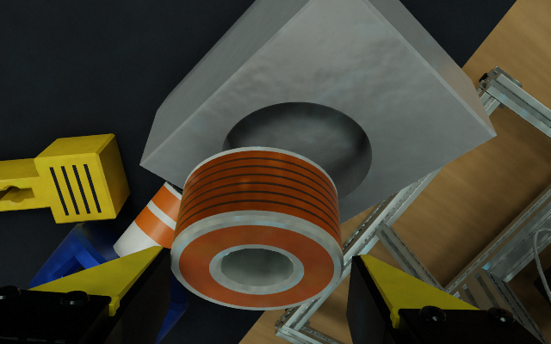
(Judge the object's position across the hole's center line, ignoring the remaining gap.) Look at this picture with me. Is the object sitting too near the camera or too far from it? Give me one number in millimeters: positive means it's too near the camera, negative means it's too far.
+2.6 mm
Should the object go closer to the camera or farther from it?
Farther
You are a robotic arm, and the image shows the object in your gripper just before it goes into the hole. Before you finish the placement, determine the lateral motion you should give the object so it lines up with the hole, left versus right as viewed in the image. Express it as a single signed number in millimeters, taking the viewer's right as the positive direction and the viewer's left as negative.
+10.5 mm
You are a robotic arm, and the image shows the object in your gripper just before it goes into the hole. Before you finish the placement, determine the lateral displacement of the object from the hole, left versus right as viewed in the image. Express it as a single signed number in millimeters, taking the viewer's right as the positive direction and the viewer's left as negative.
-10.5 mm
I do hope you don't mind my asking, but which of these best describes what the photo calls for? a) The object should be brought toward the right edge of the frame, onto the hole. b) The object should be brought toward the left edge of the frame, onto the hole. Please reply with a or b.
a
